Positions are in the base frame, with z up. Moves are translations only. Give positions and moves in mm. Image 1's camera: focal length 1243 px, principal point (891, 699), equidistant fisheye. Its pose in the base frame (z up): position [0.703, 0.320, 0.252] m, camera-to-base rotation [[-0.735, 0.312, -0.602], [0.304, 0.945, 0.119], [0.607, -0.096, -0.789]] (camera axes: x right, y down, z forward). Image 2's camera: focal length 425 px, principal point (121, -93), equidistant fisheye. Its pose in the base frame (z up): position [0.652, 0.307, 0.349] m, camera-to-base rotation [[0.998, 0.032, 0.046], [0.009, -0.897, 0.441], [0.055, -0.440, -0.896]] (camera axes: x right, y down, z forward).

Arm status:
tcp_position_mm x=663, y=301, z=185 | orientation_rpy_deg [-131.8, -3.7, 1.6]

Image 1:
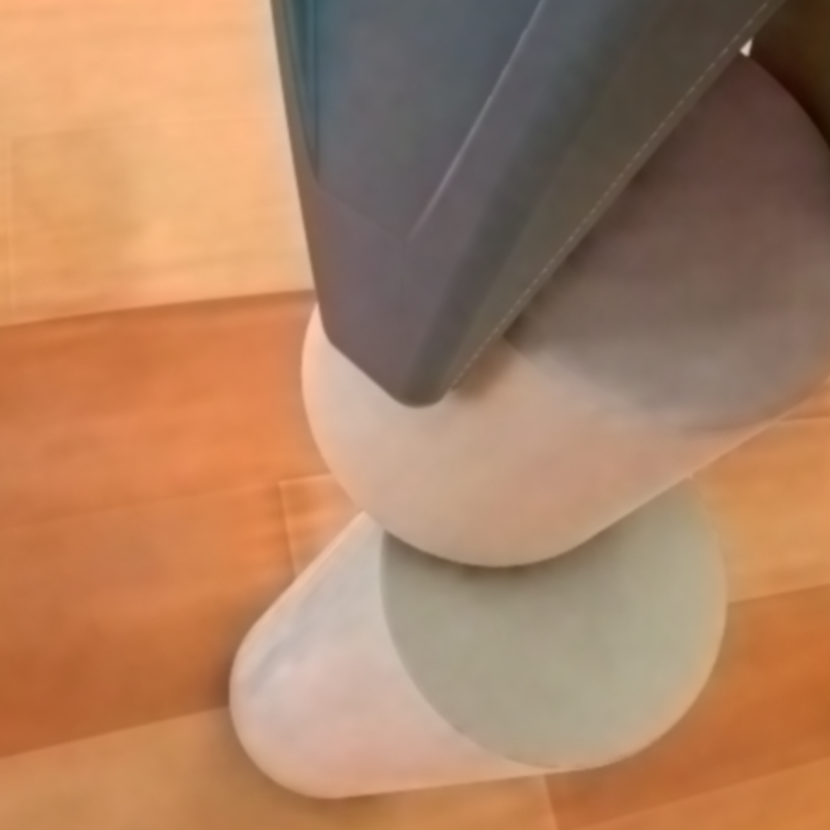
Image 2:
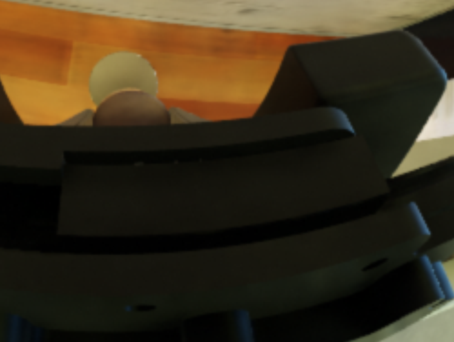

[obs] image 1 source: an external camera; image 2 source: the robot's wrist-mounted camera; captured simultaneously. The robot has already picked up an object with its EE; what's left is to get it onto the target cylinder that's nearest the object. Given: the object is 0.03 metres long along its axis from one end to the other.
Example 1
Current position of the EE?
x=663, y=301, z=185

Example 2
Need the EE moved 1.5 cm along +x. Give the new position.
x=678, y=301, z=185

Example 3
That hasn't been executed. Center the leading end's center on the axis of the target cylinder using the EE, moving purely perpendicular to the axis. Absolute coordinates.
x=661, y=317, z=185
